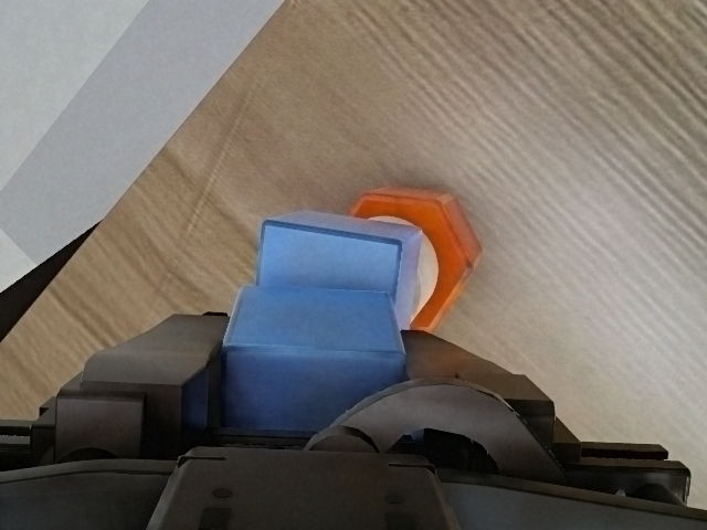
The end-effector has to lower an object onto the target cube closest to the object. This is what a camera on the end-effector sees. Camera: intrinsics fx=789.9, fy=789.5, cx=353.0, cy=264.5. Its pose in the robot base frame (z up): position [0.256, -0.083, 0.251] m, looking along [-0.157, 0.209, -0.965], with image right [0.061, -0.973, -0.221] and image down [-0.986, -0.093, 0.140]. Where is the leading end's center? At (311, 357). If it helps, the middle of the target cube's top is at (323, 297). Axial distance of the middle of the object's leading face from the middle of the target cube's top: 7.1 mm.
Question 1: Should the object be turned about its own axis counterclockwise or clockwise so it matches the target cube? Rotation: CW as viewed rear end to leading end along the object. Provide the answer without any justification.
Clockwise
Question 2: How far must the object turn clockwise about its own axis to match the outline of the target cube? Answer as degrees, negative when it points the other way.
2.6
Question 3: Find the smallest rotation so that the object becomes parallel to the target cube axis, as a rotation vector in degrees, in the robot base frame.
[-15, 8, 0]
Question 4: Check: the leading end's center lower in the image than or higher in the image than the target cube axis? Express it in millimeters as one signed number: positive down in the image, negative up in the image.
11
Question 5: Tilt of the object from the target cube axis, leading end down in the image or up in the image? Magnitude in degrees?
Up, 8.6°
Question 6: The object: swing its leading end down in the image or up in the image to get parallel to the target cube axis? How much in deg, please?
Down, 8.6°
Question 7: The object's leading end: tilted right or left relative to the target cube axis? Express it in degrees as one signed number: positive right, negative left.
-14.8
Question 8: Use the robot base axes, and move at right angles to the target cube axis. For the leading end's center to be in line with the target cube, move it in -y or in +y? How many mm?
0 mm
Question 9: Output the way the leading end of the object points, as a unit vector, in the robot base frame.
[0.13, 0.26, -0.96]
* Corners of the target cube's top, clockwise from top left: (260, 218), (404, 240), (386, 377), (246, 351)
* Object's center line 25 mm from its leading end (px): (309, 418)
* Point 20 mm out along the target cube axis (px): (294, 318)
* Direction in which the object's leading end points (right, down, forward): [-0.04, -0.29, 0.96]
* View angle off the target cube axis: 18.3°
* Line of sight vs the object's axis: 23.6°
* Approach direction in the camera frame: [0.22, -0.14, 0.97]
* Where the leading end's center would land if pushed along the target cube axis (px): (321, 348)
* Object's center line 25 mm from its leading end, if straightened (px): (270, 395)
